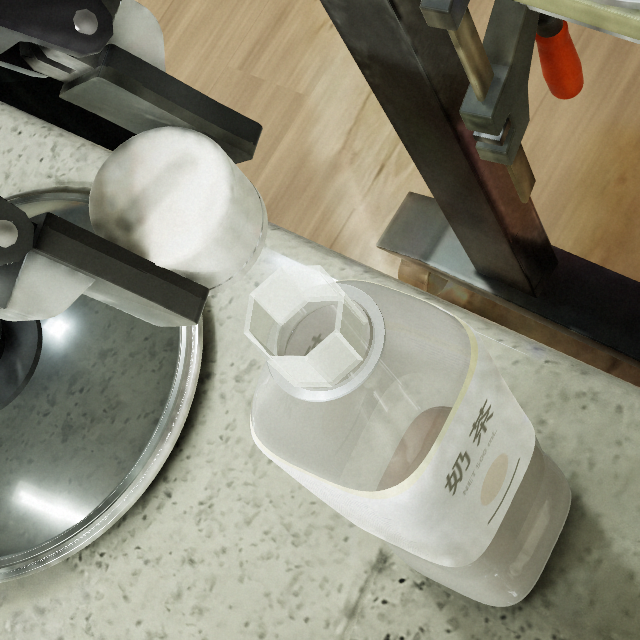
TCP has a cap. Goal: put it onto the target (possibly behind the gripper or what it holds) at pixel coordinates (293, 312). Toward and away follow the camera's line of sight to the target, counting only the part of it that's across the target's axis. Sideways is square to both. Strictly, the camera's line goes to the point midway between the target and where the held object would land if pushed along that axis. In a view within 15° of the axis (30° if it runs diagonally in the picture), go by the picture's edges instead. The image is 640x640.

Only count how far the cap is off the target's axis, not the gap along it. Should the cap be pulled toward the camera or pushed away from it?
pulled
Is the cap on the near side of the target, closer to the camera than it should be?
No
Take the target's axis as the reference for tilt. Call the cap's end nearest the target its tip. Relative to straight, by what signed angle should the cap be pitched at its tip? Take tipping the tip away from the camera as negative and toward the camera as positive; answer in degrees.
+9°
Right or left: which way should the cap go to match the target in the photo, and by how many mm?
Right, 3.4 mm
